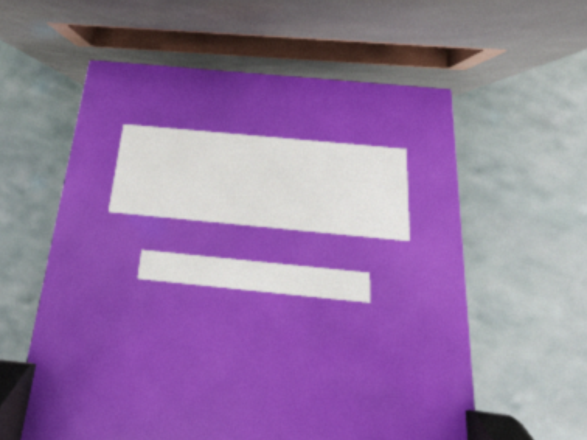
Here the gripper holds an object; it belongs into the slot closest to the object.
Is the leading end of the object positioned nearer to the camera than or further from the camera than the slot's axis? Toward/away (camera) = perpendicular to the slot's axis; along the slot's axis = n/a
Further
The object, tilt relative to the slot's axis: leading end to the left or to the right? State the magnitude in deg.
Right, 1 degree
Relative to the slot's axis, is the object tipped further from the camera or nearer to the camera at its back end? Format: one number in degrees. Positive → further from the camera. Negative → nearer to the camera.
-8
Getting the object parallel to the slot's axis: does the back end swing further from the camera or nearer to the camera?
Further
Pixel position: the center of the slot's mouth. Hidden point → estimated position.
[268, 47]
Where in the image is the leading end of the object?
[265, 80]
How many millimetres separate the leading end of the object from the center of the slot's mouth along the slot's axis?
5.6 mm
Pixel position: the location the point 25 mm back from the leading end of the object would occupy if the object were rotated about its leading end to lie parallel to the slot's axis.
[257, 226]
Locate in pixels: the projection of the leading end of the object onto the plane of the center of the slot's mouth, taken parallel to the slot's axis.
[267, 50]
